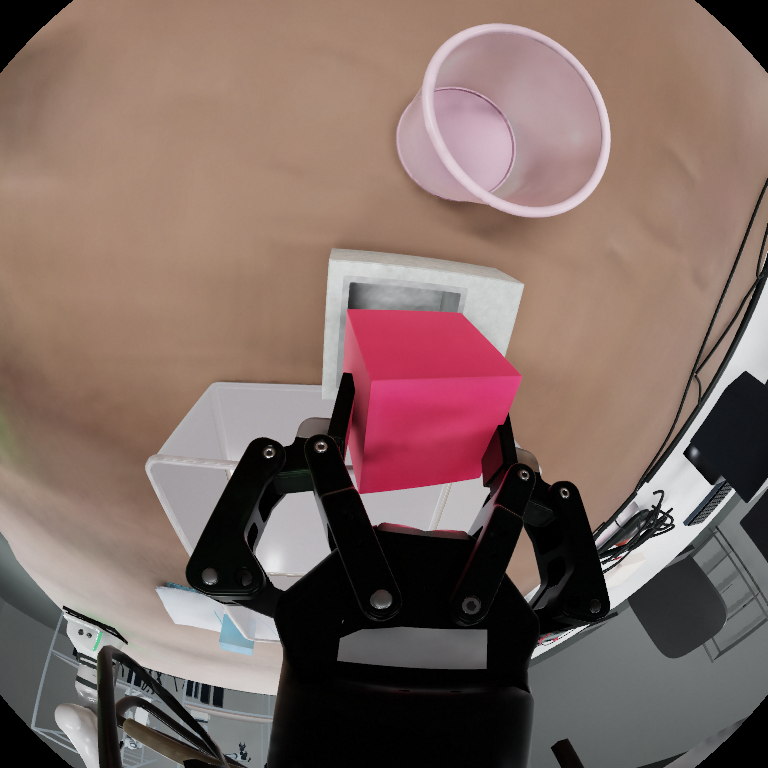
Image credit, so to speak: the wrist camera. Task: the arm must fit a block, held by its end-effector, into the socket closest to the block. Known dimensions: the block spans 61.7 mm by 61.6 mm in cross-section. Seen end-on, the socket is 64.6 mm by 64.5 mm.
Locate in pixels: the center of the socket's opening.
[399, 339]
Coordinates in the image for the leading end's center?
[398, 361]
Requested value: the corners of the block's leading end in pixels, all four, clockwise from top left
[346, 308], [461, 312], [438, 403], [340, 408]
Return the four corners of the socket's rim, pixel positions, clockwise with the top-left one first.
[349, 282], [461, 293], [440, 388], [341, 383]
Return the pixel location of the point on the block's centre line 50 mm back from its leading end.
[428, 421]
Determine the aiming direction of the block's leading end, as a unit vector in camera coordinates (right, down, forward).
[-0.22, -0.57, 0.79]
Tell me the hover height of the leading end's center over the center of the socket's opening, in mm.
20.0 mm
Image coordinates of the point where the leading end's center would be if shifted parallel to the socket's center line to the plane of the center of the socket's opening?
[393, 346]
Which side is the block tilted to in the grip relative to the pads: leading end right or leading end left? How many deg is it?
Left, 17°
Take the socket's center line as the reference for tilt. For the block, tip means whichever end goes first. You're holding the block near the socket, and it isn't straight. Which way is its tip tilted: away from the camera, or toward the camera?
toward
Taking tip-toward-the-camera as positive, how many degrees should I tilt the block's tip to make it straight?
-7 degrees
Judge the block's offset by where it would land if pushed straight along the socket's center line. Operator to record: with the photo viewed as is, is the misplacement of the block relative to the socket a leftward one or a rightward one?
Leftward
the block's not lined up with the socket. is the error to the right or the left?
to the left
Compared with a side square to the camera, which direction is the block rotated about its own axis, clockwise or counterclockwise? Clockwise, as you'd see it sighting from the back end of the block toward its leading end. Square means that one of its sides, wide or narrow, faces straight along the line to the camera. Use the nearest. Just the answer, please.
Clockwise
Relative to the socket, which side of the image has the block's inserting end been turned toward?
Left
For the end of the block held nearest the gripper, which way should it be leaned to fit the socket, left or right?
left
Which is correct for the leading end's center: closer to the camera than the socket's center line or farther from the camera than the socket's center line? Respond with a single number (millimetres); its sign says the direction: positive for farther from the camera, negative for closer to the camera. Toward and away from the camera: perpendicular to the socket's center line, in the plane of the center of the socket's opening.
3.3
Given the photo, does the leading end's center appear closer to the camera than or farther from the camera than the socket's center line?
Farther
